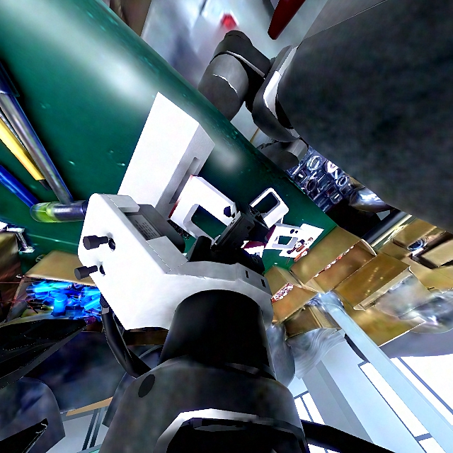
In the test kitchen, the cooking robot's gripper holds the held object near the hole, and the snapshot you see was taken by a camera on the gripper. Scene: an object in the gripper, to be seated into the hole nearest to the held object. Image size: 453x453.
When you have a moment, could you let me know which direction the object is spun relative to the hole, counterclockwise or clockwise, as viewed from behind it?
Counterclockwise

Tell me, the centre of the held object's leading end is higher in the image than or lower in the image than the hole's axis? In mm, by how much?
16.6 mm lower

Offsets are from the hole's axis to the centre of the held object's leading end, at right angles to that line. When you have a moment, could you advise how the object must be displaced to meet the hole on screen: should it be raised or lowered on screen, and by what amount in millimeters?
Raised, 16.6 mm

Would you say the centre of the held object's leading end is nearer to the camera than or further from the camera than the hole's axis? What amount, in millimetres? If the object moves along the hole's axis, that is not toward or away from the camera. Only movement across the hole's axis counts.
Hard to tell from this view: somewhere between 7.0 mm nearer and 5.0 mm further. I'd look again from closer, or from another side.

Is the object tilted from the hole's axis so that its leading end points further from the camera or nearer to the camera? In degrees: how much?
1° further

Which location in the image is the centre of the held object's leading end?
(182, 196)

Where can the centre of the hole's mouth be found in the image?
(185, 182)

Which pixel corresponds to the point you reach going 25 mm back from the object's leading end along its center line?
(197, 208)

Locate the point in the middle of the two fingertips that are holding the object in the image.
(223, 226)

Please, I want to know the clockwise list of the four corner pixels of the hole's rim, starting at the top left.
(194, 156), (201, 160), (177, 202), (168, 203)

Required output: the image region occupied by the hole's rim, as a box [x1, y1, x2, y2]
[168, 156, 201, 203]

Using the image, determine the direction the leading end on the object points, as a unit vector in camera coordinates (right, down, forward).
[-0.78, -0.62, 0.01]

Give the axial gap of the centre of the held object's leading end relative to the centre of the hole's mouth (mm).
10.2

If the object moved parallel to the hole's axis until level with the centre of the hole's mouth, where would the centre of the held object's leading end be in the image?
(176, 191)

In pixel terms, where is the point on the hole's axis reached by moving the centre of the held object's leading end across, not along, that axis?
(191, 187)
